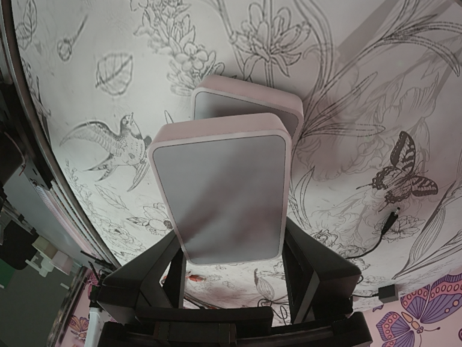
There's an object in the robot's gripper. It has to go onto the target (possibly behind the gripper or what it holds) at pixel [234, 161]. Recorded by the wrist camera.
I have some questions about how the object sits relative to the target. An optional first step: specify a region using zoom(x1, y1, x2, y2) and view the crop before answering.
zoom(110, 30, 390, 310)
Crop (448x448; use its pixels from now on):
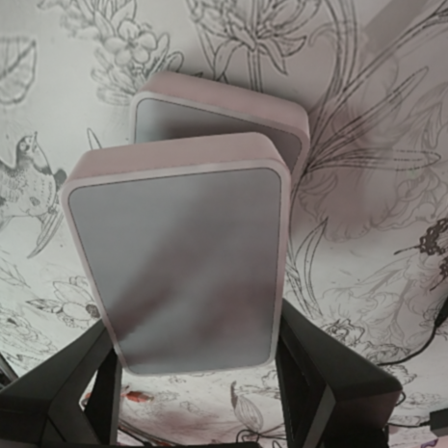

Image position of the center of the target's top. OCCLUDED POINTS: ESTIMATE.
x=199, y=209

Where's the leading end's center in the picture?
x=187, y=257

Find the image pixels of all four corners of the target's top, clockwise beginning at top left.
x=129, y=85, x=318, y=133, x=246, y=292, x=124, y=258

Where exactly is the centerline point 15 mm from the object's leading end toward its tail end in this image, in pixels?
x=188, y=283

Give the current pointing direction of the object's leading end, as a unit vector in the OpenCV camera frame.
[-0.03, -0.57, 0.82]

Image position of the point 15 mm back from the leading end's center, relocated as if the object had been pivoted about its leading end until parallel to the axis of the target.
x=177, y=288

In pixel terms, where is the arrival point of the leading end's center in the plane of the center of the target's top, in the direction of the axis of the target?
x=199, y=216

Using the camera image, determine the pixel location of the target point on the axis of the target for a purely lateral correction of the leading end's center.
x=187, y=250

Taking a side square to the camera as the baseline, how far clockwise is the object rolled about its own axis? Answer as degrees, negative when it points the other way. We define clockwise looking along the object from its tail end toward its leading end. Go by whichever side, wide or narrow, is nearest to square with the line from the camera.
-5

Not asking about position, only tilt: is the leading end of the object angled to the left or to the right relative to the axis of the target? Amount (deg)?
12° left

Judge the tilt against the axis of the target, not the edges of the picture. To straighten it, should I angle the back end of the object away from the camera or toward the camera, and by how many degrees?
Away from the camera, 14 degrees

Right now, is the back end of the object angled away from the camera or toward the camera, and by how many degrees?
Toward the camera, 14 degrees

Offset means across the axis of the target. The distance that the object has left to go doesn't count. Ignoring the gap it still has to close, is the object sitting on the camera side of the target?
No

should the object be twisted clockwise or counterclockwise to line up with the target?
clockwise

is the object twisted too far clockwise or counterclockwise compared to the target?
counterclockwise
